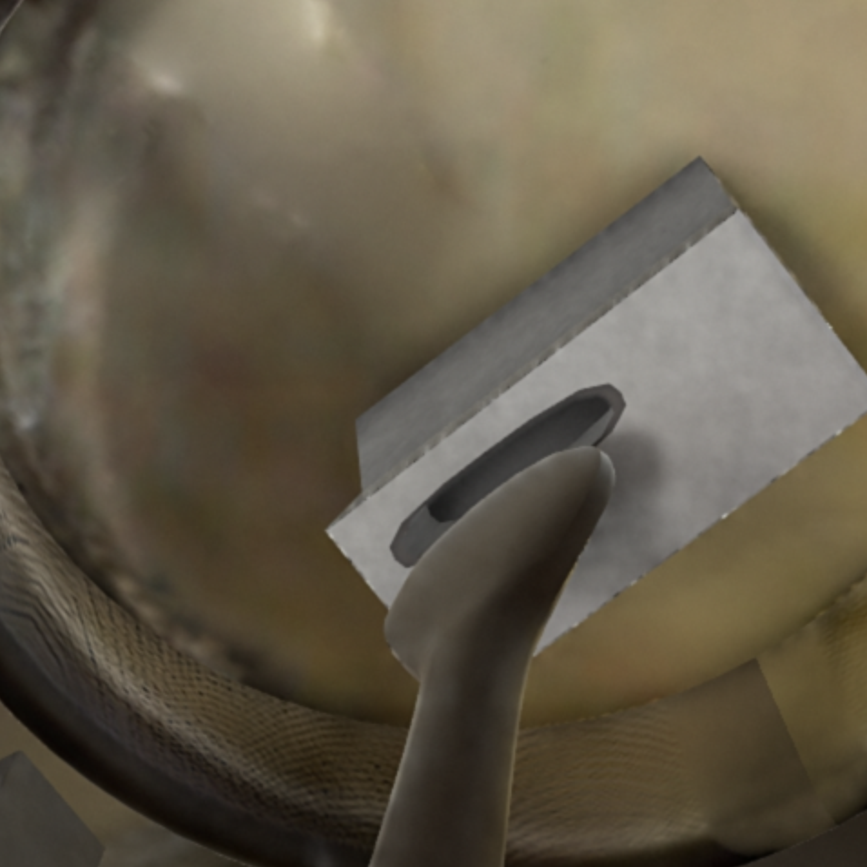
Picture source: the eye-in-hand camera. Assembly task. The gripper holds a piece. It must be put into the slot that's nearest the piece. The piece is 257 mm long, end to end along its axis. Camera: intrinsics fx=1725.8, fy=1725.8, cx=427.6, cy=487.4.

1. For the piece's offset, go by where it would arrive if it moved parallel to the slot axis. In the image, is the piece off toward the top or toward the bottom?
Bottom

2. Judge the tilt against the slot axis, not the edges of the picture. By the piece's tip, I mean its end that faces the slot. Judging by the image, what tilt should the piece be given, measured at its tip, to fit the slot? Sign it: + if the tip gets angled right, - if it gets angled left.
2°

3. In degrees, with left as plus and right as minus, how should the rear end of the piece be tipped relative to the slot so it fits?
+2°

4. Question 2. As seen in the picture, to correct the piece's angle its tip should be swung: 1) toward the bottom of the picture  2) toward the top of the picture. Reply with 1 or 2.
1
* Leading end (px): (509, 496)
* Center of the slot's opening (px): (505, 477)
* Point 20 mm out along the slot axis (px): (492, 501)
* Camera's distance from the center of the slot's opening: 26.9 cm
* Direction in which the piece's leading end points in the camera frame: [0.10, -0.24, 0.97]
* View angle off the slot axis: 12°

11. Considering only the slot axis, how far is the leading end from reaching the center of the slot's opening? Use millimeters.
Unclear from nearly end-on: about 0 to 19 mm. A look from the side would help.
